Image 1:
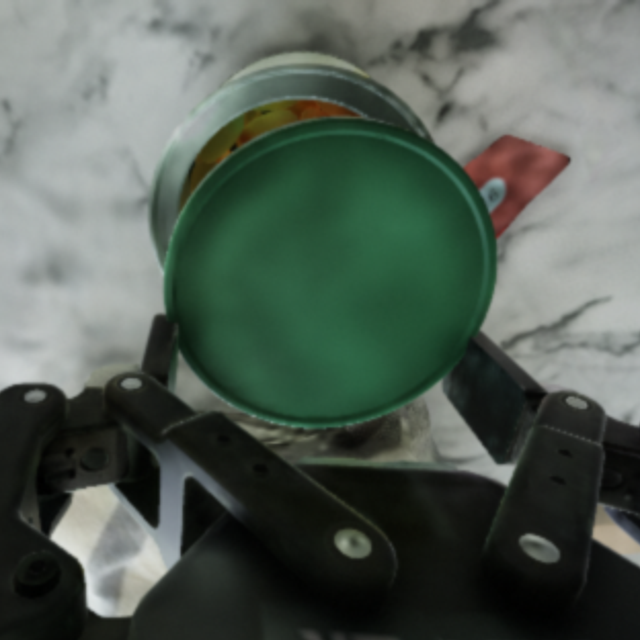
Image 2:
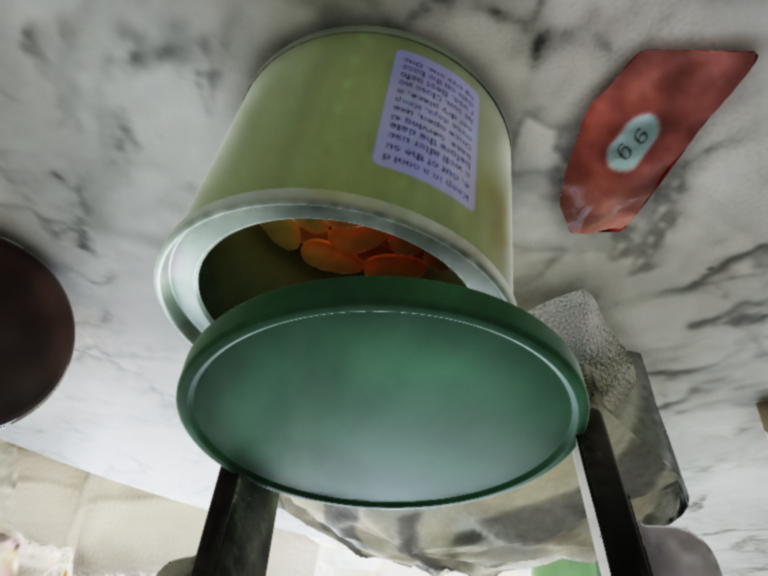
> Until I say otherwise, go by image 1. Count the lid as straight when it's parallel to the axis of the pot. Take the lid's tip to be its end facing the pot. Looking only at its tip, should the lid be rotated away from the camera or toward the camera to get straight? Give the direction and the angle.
Toward the camera, 3°
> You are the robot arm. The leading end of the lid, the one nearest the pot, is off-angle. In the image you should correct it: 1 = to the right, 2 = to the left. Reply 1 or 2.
1
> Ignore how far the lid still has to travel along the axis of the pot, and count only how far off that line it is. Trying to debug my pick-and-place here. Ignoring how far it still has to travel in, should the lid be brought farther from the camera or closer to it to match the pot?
Closer
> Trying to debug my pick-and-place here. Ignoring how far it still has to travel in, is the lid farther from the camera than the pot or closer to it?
Farther
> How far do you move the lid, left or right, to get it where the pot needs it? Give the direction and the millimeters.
8.7 mm left
